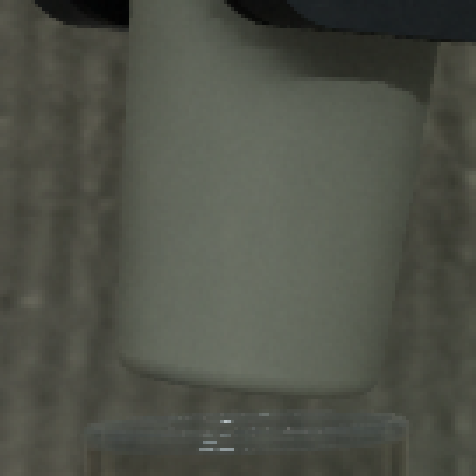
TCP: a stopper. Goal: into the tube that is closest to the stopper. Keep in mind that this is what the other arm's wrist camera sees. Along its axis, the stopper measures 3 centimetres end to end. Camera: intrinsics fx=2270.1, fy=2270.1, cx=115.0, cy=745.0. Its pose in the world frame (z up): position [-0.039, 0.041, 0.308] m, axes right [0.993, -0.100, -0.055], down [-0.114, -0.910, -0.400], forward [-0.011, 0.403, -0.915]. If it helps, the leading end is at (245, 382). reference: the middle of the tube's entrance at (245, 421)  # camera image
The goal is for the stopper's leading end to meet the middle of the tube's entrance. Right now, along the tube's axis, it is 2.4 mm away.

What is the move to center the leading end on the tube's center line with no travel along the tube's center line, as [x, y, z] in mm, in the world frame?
[-0.1, 0.0, -0.1]

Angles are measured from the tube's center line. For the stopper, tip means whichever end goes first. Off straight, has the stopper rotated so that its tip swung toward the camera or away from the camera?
Away from the camera

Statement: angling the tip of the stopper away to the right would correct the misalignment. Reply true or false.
true

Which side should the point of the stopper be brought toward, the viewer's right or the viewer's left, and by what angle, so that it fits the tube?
The viewer's right, 7°

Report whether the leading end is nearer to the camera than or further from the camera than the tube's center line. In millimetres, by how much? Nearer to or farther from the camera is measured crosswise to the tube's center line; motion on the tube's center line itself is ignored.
Unclear from this view: somewhere between 7 mm nearer and 8 mm further. A closer look or another angle would help.

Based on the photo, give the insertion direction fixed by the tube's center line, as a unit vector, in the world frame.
[-0.08, -0.81, -0.58]
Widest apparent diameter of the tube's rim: 284 px
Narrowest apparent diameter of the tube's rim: 19 px
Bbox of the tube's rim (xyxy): [102, 412, 386, 432]
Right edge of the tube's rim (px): (389, 418)
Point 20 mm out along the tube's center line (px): (239, 87)
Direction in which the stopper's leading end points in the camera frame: [-0.10, 0.96, 0.25]
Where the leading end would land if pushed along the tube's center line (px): (246, 422)
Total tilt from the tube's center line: 8°
